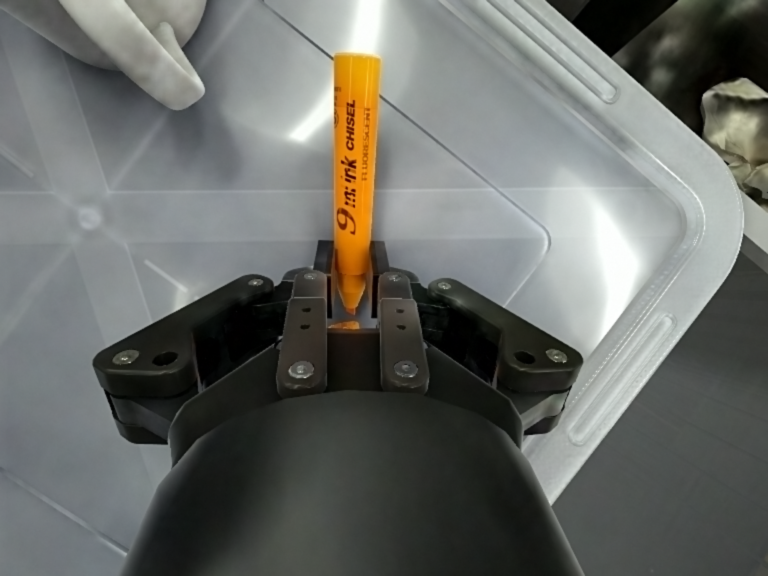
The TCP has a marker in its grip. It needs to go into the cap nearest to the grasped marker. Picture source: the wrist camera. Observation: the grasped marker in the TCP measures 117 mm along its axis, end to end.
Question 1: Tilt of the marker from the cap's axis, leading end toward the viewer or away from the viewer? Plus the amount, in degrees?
22.3° away
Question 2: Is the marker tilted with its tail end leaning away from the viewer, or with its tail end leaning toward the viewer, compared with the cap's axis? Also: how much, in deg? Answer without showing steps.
22.3° toward
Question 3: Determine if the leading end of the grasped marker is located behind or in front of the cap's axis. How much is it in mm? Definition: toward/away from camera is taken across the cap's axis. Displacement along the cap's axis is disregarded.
Can't tell exactly from this view: somewhere between 10.0 mm in front and 3.0 mm behind. A closer look or another angle would help.
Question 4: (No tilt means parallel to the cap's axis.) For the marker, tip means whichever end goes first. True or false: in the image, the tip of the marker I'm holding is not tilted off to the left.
False
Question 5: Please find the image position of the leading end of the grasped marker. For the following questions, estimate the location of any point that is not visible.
(351, 314)
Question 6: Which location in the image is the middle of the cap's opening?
(343, 325)
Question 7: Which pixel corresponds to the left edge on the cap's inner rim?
(329, 327)
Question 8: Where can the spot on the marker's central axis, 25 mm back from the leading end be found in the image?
(352, 270)
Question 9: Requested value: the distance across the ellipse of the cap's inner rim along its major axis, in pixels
26
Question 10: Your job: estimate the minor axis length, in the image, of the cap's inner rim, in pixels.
5
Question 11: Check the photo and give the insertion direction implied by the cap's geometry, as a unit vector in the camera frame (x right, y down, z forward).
[0.16, 0.98, 0.10]
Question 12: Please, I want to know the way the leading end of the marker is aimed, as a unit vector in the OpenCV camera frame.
[-0.06, 0.89, 0.44]
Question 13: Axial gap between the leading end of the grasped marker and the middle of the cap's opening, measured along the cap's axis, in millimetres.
4.9 mm
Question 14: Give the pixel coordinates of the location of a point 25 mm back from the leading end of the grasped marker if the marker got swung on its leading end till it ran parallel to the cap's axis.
(343, 266)
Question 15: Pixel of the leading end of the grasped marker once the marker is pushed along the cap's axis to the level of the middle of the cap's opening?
(353, 323)
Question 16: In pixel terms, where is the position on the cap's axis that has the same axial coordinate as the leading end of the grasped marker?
(341, 316)
